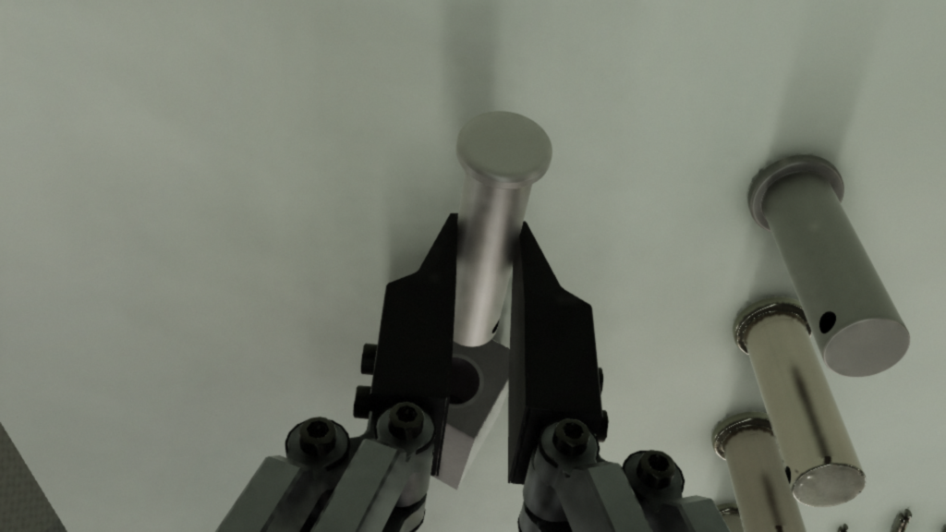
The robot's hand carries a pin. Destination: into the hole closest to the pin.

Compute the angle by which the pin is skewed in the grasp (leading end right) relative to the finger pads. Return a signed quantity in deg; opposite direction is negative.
-0.2
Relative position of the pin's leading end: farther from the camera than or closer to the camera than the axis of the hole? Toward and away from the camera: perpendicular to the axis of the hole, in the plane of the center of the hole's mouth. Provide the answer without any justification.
farther
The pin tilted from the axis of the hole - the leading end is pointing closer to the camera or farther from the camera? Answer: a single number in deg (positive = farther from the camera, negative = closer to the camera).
-6.1
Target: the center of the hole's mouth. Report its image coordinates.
[454, 380]
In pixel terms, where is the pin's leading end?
[470, 323]
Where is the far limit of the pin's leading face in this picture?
[475, 301]
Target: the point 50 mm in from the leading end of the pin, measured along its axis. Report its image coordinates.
[496, 190]
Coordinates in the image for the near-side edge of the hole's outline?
[449, 403]
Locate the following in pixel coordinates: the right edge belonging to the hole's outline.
[479, 386]
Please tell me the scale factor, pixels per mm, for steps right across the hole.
3.5
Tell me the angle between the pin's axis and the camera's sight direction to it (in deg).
33.0°
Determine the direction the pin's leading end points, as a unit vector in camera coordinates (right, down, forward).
[-0.11, 0.59, 0.80]
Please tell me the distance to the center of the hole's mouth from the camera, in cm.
24.4 cm
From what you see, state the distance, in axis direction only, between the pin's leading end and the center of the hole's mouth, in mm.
35.2 mm
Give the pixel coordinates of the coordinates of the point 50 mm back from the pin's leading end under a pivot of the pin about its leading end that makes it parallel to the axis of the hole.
[497, 212]
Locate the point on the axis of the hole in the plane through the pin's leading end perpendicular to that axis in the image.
[468, 325]
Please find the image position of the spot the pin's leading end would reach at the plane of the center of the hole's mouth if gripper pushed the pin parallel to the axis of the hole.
[456, 378]
